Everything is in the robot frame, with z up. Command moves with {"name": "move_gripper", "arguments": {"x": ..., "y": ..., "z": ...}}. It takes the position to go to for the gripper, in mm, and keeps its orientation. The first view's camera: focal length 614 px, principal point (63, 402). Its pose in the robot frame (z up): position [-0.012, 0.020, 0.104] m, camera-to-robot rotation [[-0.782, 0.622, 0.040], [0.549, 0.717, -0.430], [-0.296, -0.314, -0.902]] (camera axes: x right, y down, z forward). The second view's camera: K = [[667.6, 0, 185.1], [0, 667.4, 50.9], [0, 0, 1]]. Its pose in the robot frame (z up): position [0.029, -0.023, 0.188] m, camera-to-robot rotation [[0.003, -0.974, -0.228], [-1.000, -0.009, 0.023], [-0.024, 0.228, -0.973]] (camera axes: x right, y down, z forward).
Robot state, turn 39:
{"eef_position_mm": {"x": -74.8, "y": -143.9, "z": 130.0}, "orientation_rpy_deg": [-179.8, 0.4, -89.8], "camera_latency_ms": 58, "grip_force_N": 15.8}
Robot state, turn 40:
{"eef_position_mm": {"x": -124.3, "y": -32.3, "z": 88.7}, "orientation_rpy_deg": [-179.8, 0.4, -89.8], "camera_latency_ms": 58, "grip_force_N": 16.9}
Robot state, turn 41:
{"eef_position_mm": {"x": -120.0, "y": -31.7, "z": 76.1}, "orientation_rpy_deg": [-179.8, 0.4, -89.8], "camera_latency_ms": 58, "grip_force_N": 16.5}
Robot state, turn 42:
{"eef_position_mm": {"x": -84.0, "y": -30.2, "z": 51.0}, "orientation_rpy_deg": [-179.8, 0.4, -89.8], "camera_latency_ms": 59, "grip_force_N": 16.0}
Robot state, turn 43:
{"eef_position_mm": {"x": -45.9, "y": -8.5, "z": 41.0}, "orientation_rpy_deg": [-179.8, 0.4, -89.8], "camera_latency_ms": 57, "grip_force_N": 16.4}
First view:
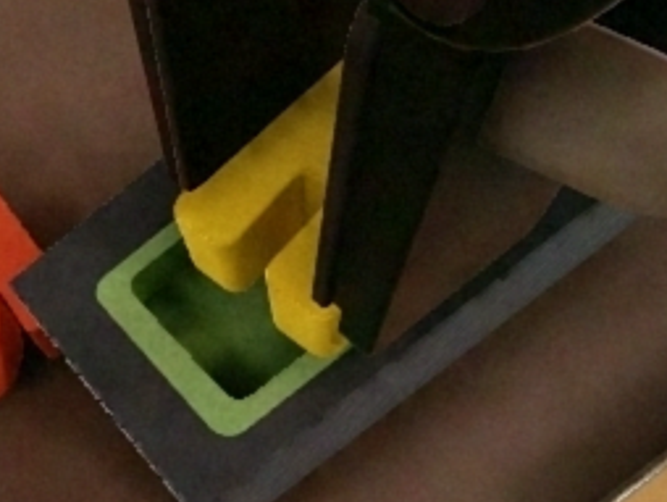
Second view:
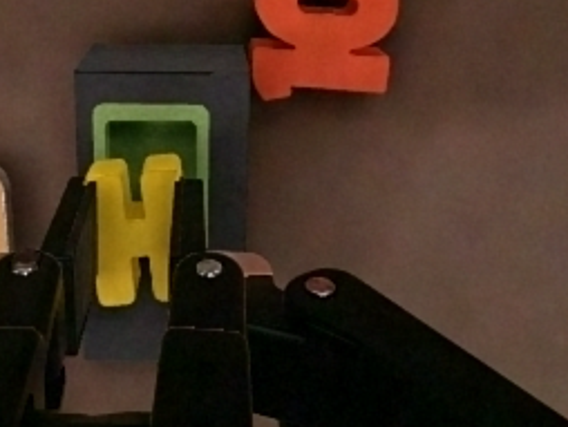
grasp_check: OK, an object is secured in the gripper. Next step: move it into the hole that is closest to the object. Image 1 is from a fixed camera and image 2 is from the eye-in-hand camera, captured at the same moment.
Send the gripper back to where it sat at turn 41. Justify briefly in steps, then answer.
Now at {"x": -45.9, "y": -8.5, "z": 41.0}
Move by {"x": -74.1, "y": -23.2, "z": 35.1}
x: -45.9 - 74.1 = -120.0
y: -8.5 - 23.2 = -31.7
z: 41.0 + 35.1 = 76.1
So: {"name": "move_gripper", "arguments": {"x": -120.0, "y": -31.7, "z": 76.1}}

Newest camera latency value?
57 ms

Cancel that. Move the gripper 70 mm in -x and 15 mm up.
{"name": "move_gripper", "arguments": {"x": -115.9, "y": -8.5, "z": 56.0}}

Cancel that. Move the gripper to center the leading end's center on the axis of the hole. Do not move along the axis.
{"name": "move_gripper", "arguments": {"x": -37.7, "y": -10.6, "z": 41.0}}
